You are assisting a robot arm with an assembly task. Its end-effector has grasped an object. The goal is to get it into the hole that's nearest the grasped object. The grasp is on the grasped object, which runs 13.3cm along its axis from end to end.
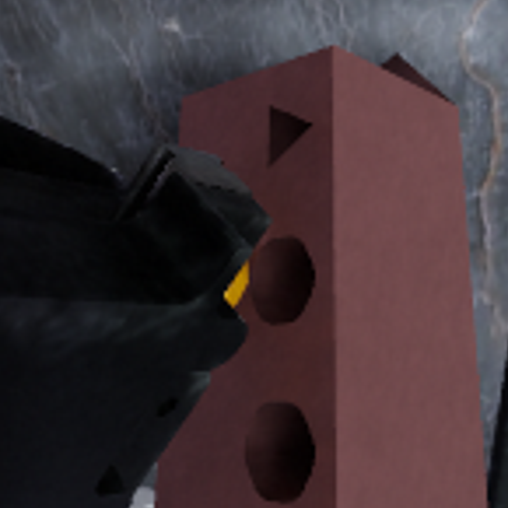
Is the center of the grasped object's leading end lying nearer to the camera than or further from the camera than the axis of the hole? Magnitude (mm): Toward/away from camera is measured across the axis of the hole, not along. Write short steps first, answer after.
Leading end at [238, 287], hole at [280, 279]
Gap along the axis ≈ 4.9 mm
Pushed straight in, it lands at [254, 290]
Its miss has a component of 24.1 px further from the camera
Scale that way ≈ 3.47 px/mm
Offset = 24.1 / 3.47 = 6.9 mm
Final answer: 6.9 mm further
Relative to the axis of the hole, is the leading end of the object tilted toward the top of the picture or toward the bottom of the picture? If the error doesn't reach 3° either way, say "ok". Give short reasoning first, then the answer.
Leading end at [238, 287]
10 mm back along its center line: [198, 269]
If it were straight, that would be at [202, 281]
The difference has a component of 10.6 px toward the top of the picture
At about 5.14 px/mm, that's 10.6 / 5.14 = 2.1 mm
Its rear end leans asin(2.1 / 10) = 12° that way, so its leading end points toward the bottom of the picture
Final answer: Down
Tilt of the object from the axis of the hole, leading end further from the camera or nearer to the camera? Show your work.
If it were straight, the object would be seen about 46° from end-on
It's seen about 63° from end-on
Its rear end leans 63 - 46 = 17° further from the camera, so its leading end points nearer to the camera
Final answer: Nearer
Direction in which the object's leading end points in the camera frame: [0.81, 0.47, 0.36]
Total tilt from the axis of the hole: 20°
